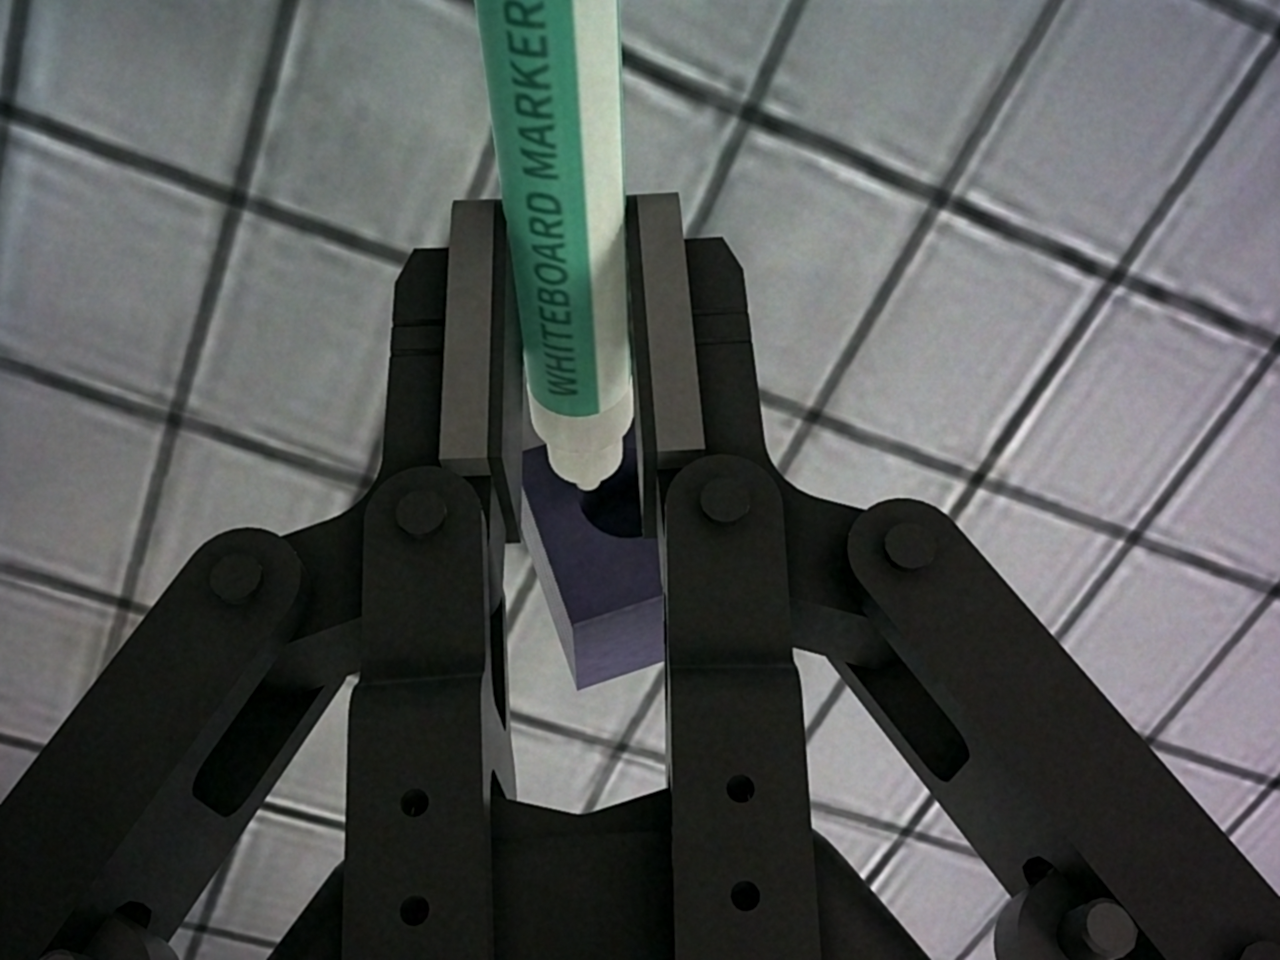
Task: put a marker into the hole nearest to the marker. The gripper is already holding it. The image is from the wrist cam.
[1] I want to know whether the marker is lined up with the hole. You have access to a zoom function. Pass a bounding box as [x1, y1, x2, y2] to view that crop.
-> [440, 320, 750, 630]
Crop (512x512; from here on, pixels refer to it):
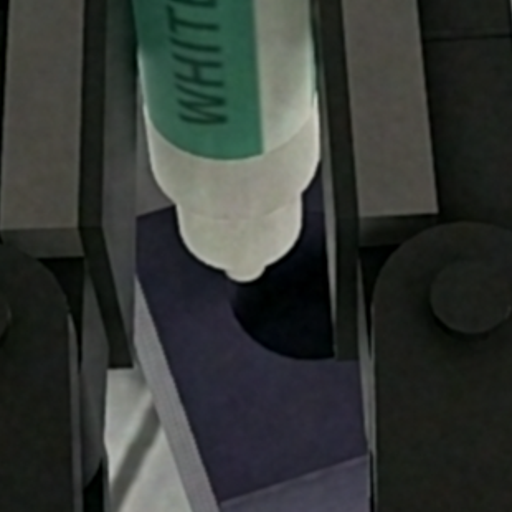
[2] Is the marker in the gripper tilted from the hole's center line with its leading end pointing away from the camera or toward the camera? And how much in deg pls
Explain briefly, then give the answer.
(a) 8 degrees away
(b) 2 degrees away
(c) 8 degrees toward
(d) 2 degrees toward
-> If it were straight, the marker would be seen about 26° from end-on
It's seen about 34° from end-on
Its tail end leans 34 - 26 = 8° away from the camera, so its leading end points toward the camera
=> c
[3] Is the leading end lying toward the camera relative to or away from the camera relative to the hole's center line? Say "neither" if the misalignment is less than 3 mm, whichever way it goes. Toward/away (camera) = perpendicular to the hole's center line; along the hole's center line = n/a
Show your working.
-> Leading end at (245, 275), hole at (310, 284)
Gap along the axis ≈ 2.0 mm
Pushed straight in, it lands at (245, 284)
Its miss has a component of 0.2 px toward the camera
Scale that way ≈ 9.3 px/mm
Offset = 0.2 / 9.3 = 0.0 mm
=> neither
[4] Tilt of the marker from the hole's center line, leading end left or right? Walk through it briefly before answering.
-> Leading end at (245, 275)
30 mm back along its center line: (228, 73)
If it were straight, that would be at (239, 114)
The difference has a component of 12.3 px left
At about 12.06 px/mm, that's 12.3 / 12.06 = 1.0 mm
Its tail end leans asin(1.0 / 30) = 2° that way, so its leading end points right
=> Right
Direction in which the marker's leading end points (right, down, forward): [0.01, 0.57, 0.82]
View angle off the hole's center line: 26 degrees
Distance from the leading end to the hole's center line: 6.3 mm
